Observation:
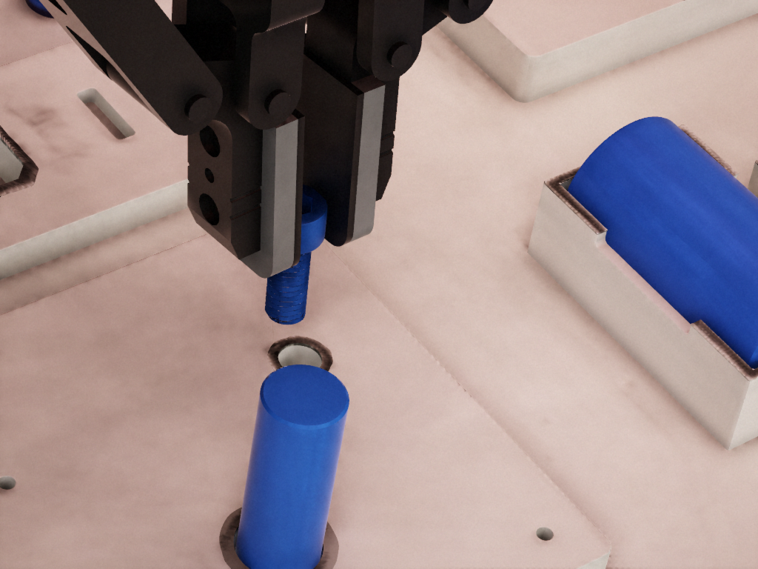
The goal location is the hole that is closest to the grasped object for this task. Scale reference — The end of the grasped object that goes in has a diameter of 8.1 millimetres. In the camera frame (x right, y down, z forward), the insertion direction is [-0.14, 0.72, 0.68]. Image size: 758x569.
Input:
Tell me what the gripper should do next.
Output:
Tilt the grasped object's back end 3° right and 2° towards the camera, pivoting on its leading end. Shift the grasped object 4.5 mm right and 5.6 mm towards the camera. Then guide it straight in.
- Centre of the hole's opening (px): (300, 358)
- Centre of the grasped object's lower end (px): (285, 311)
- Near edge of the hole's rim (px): (297, 374)
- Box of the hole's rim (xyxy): [278, 342, 322, 374]
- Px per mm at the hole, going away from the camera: 3.6
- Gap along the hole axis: 6.8 mm
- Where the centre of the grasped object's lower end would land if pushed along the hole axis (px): (281, 335)
